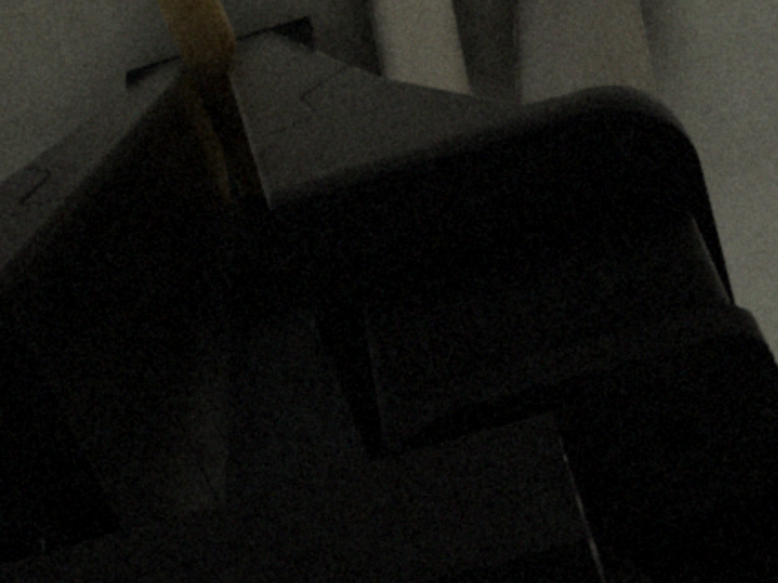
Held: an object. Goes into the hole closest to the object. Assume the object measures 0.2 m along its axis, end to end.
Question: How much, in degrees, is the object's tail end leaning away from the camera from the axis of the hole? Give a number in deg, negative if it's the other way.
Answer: -6

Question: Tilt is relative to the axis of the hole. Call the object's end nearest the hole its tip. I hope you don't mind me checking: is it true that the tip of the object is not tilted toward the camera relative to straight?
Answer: Yes

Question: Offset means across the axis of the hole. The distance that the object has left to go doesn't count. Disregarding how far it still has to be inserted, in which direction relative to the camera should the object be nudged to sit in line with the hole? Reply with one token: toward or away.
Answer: toward

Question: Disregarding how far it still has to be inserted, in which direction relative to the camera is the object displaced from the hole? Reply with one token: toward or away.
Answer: away

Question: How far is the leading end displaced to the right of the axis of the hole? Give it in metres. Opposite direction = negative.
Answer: 0.0000

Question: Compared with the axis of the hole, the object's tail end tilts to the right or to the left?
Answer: left

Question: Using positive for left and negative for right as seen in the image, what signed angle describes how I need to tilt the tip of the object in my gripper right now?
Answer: 2°
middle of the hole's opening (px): (269, 190)
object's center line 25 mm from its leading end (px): (191, 7)
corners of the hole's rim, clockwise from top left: (233, 180), (301, 160), (306, 200), (237, 220)
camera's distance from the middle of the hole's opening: 20.9 cm

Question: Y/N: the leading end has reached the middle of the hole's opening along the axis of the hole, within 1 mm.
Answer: yes
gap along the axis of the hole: 0.0006 m
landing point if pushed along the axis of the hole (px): (266, 182)
